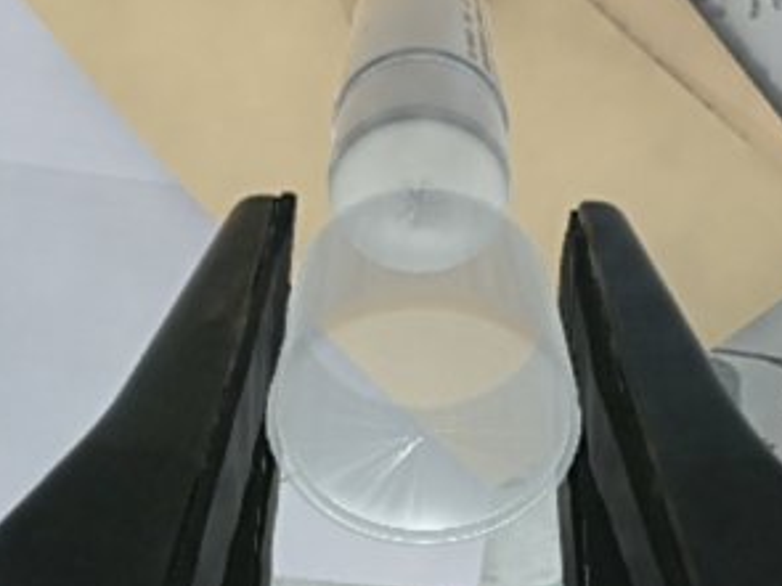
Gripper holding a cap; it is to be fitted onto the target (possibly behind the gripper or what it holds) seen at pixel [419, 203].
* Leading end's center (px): [422, 303]
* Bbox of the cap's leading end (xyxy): [292, 184, 551, 410]
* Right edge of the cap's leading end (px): [552, 302]
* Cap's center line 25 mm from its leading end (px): [423, 433]
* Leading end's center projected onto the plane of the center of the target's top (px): [422, 188]
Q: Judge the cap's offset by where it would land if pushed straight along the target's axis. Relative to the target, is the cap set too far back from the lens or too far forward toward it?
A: Too far forward toward the lens, 2.1 mm.
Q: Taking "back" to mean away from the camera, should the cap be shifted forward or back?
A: back
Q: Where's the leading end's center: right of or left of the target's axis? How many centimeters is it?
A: Right, 0.04 cm
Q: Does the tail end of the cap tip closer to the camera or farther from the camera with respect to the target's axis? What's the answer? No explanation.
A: Closer
